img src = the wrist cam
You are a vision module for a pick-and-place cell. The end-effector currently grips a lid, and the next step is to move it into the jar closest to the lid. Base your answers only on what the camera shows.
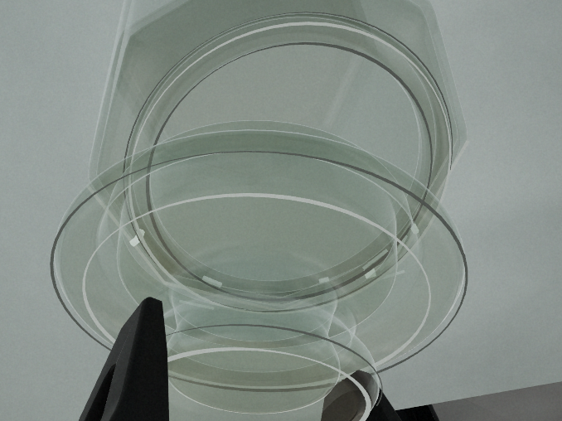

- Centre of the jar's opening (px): [289, 187]
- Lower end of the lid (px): [256, 233]
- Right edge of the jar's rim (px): [431, 142]
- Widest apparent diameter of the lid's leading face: 300 px
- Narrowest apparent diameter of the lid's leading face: 195 px
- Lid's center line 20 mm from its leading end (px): [253, 297]
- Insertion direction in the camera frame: [-0.07, -0.59, 0.81]
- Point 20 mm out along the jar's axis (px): [302, 224]
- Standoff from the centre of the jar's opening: 22.3 mm
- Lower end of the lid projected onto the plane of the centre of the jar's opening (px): [246, 192]
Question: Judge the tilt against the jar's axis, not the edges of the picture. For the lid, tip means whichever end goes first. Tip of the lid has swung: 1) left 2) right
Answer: 2
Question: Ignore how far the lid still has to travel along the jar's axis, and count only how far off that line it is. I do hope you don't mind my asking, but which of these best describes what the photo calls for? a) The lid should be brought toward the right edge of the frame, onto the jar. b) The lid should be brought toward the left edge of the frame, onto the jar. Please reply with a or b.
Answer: a
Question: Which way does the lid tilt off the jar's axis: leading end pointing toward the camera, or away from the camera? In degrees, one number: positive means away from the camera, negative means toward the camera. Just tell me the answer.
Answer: -15
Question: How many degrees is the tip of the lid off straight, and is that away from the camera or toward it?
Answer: 15°, toward the camera
